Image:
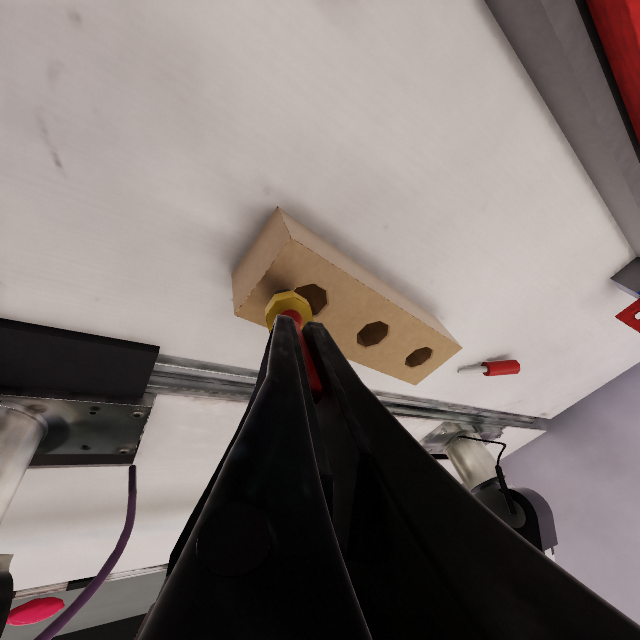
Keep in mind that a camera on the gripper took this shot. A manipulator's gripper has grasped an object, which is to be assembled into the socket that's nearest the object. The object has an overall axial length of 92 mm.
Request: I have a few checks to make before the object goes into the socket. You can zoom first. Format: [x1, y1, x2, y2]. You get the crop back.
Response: [200, 210, 360, 370]
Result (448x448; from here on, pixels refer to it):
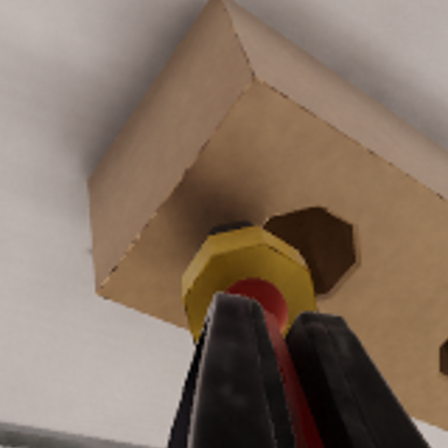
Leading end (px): (238, 261)
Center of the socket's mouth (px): (301, 259)
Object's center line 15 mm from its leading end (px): (244, 283)
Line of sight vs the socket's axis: 40 degrees
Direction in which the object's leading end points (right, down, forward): [-0.19, -0.32, 0.93]
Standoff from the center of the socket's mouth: 6.5 mm
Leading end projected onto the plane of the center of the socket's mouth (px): (232, 242)
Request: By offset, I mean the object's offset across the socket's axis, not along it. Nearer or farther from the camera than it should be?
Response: nearer
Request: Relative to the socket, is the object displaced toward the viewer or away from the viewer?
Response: Toward the viewer
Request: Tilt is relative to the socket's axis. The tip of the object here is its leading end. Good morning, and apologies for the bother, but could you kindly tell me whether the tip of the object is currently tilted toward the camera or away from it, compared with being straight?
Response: Away
